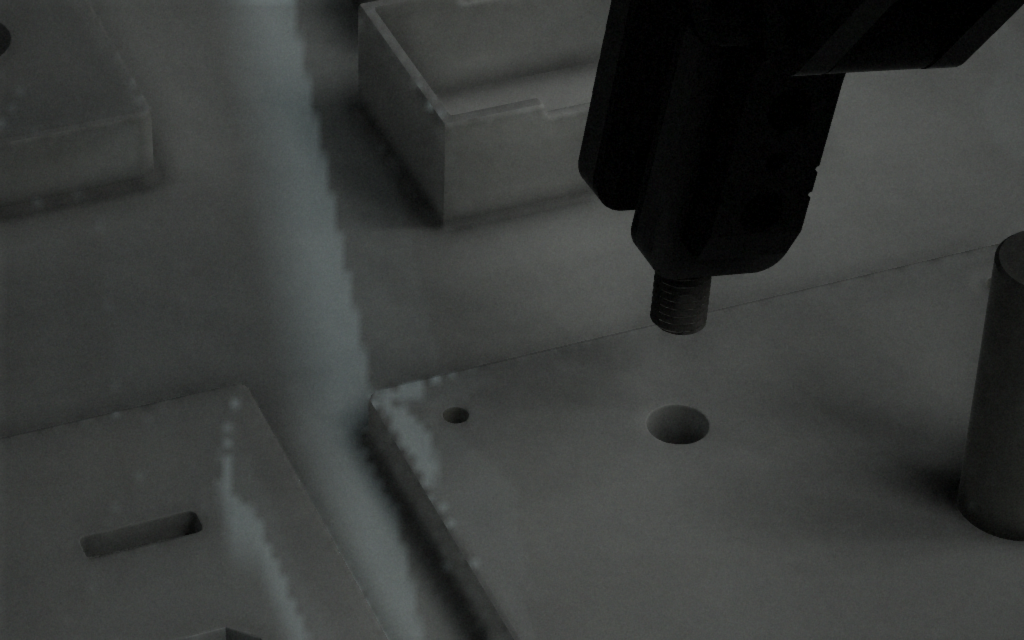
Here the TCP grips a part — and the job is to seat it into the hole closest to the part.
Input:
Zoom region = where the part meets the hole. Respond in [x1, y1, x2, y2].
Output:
[550, 230, 780, 460]
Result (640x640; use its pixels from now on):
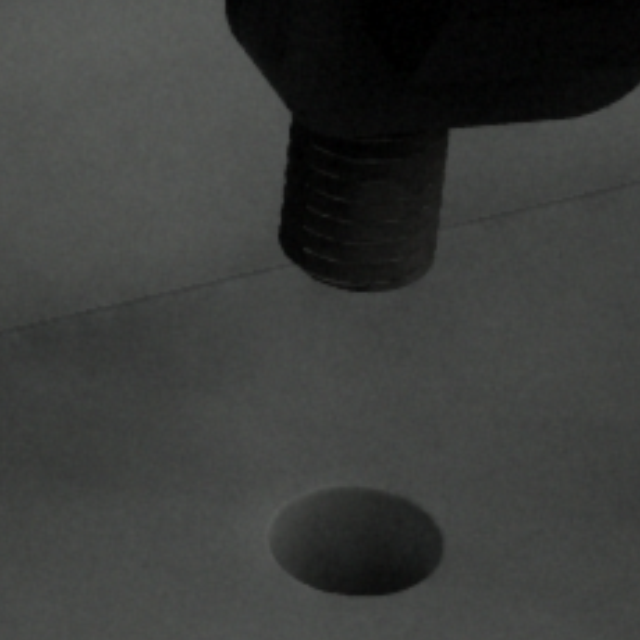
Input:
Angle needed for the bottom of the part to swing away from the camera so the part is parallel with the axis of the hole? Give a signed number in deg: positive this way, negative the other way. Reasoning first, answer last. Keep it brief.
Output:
If it were straight, the part would be seen about 53° from end-on
It's seen about 54° from end-on
Its back end leans 54 - 53 = 1° further from the camera, so its bottom points nearer to the camera
Final answer: 1
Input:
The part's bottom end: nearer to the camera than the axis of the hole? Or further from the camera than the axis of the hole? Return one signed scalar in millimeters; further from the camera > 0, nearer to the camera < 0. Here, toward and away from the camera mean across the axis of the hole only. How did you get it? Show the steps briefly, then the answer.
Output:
Bottom at [356, 249], hole at [355, 539]
Gap along the axis ≈ 13.8 mm
Pushed straight in, it lands at [339, 458]
Its miss has a component of 80.1 px further from the camera
Scale that way ≈ 11.95 px/mm
Offset = 80.1 / 11.95 = 6.7 mm
Final answer: 6.7
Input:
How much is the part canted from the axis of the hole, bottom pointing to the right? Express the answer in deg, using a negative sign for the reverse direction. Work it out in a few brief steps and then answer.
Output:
Bottom at [356, 249]
10 mm back along its center line: [373, 91]
If it were straight, that would be at [368, 93]
The difference has a component of 5.1 px to the right
At about 19.61 px/mm, that's 5.1 / 19.61 = 0.3 mm
Its back end leans asin(0.3 / 10) = 2° that way, so its bottom points to the left
Final answer: -2
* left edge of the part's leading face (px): [276, 241]
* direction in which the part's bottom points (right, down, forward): [-0.06, 0.81, 0.58]
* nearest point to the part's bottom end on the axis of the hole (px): [372, 330]
